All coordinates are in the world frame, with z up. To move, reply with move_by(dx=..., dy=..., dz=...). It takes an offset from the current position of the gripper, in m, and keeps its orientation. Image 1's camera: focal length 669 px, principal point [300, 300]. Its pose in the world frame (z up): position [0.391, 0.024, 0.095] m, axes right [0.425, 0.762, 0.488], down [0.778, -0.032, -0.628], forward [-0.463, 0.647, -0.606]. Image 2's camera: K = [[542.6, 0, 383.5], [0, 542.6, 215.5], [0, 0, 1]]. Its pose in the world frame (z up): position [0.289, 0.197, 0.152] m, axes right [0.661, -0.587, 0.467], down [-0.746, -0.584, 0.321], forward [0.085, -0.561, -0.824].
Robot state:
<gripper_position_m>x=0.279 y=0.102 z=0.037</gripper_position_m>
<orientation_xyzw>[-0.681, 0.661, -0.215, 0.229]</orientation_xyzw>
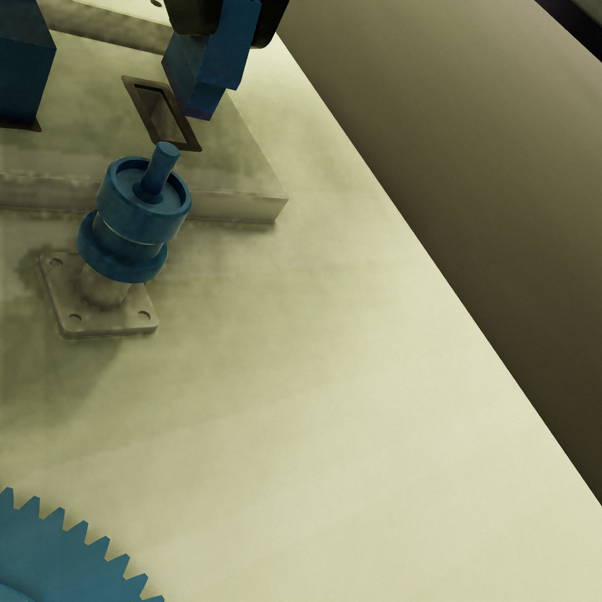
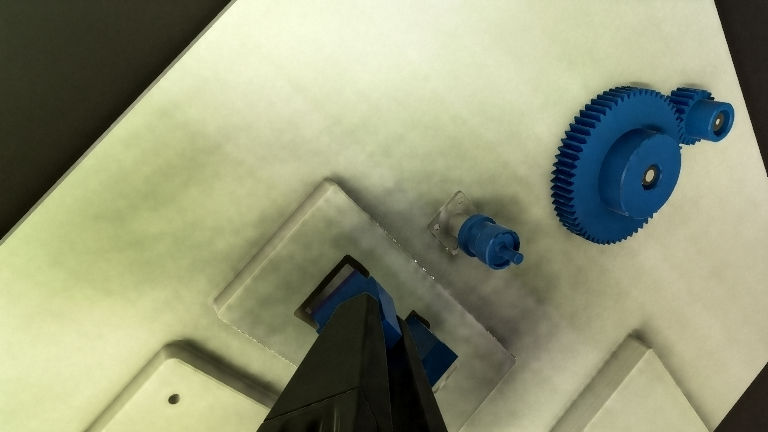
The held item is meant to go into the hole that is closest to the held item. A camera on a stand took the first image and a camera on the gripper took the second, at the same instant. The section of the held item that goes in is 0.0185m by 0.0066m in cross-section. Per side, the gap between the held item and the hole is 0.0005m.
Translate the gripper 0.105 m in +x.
move_by(dx=0.105, dy=0.000, dz=0.000)
